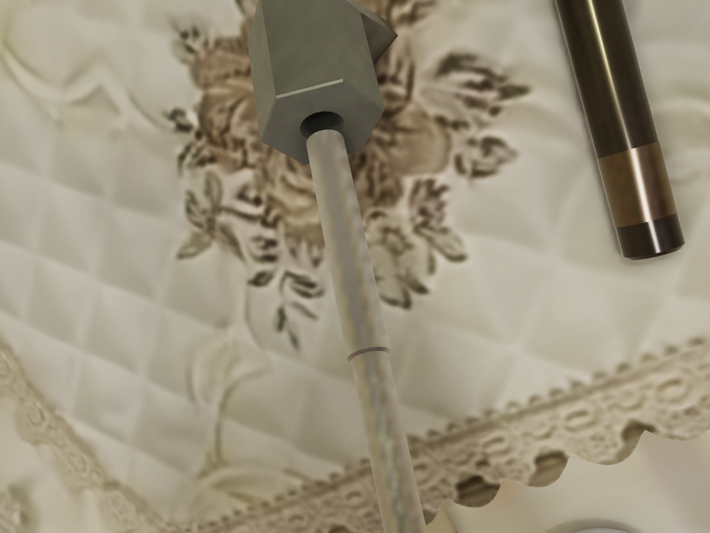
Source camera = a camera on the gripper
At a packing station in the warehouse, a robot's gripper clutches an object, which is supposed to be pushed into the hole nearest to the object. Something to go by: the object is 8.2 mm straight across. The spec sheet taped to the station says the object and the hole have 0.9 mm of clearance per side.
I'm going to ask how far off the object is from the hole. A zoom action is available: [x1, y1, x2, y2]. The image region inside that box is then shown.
[190, 30, 430, 270]
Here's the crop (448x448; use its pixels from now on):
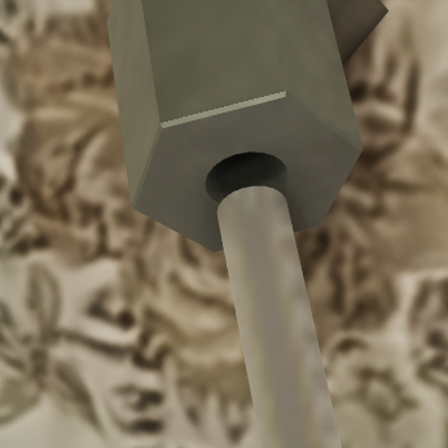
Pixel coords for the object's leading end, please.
(252,209)
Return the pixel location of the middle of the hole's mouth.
(247,180)
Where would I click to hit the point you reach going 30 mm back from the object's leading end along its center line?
(298,433)
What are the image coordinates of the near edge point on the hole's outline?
(241,152)
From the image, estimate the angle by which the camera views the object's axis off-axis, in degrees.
52 deg
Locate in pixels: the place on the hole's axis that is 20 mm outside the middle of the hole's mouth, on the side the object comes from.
(273,319)
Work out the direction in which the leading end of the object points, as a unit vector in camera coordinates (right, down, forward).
[-0.18, -0.87, 0.45]
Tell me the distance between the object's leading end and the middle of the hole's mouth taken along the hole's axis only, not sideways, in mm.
5.8 mm
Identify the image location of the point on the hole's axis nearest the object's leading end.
(254,218)
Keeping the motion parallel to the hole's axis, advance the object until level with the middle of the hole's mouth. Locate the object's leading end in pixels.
(244,171)
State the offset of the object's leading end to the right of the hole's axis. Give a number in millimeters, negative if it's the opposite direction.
-0.1
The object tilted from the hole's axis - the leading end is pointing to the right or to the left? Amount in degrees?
left, 1 deg
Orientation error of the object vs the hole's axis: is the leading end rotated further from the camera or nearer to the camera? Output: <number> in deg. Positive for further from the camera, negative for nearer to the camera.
0
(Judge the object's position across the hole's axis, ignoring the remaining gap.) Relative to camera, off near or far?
Near
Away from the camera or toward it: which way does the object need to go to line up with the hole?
away
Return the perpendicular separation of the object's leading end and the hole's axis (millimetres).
1.8 mm
